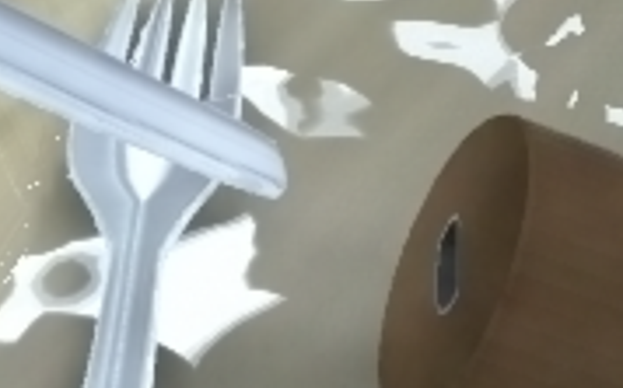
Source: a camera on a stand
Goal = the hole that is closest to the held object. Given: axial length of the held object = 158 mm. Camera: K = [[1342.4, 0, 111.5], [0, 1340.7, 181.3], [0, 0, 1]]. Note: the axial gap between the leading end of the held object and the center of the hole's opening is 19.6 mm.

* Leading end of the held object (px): (282, 174)
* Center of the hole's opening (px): (447, 266)
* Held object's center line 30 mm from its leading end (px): (35, 66)
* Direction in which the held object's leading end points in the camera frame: [0.84, 0.34, 0.43]
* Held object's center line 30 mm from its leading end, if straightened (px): (11, 76)
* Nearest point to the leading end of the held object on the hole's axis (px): (273, 203)
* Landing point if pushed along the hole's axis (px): (455, 236)
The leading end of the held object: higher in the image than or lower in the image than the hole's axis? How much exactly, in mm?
Higher, 3.2 mm
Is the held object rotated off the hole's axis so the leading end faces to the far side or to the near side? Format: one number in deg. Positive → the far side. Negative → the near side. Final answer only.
21.2
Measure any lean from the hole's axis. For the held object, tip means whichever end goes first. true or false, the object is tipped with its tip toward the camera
false
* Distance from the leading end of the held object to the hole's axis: 3.4 mm
